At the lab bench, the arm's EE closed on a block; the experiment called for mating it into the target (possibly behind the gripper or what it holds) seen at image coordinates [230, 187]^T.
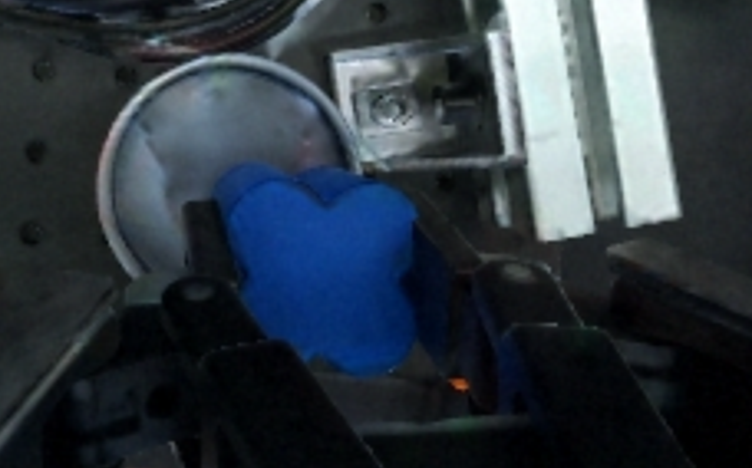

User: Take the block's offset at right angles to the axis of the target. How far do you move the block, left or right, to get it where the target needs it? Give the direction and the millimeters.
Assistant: 12.6 mm left
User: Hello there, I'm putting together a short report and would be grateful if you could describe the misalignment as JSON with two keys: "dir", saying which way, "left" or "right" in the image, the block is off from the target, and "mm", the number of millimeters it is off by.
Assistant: {"dir": "right", "mm": 12.6}
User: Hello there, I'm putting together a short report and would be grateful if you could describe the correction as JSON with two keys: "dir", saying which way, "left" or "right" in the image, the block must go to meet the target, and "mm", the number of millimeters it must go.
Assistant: {"dir": "left", "mm": 12.6}
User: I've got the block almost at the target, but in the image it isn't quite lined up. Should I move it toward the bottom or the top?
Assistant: top
